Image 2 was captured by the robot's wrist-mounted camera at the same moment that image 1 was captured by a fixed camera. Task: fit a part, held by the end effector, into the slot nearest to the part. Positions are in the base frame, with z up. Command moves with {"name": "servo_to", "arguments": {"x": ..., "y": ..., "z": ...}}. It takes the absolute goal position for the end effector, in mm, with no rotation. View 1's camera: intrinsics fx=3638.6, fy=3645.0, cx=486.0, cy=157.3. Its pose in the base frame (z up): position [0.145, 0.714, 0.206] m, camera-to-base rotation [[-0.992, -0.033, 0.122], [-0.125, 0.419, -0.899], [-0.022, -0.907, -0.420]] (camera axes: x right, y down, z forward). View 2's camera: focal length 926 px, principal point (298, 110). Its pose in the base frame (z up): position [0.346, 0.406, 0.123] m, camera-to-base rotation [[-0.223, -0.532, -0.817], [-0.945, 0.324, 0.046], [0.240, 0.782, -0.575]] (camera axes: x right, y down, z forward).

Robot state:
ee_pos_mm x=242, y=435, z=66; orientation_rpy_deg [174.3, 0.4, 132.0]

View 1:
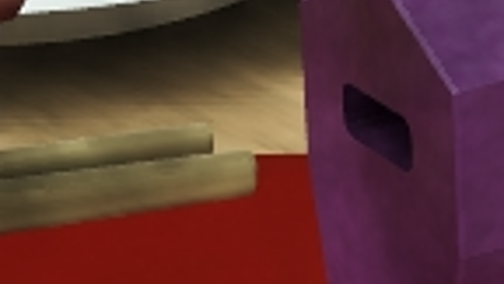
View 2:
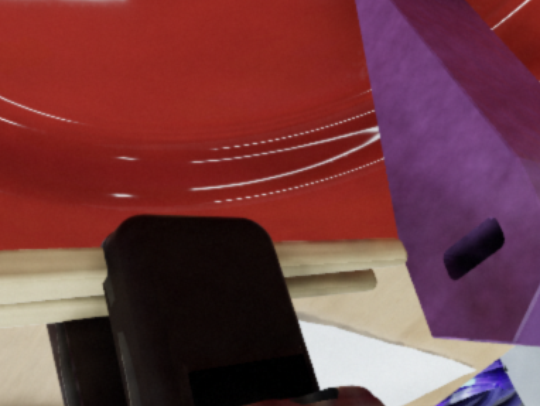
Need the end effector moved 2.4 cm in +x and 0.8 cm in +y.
{"name": "servo_to", "arguments": {"x": 266, "y": 443, "z": 66}}
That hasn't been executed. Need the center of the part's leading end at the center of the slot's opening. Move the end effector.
{"name": "servo_to", "arguments": {"x": 230, "y": 420, "z": 63}}
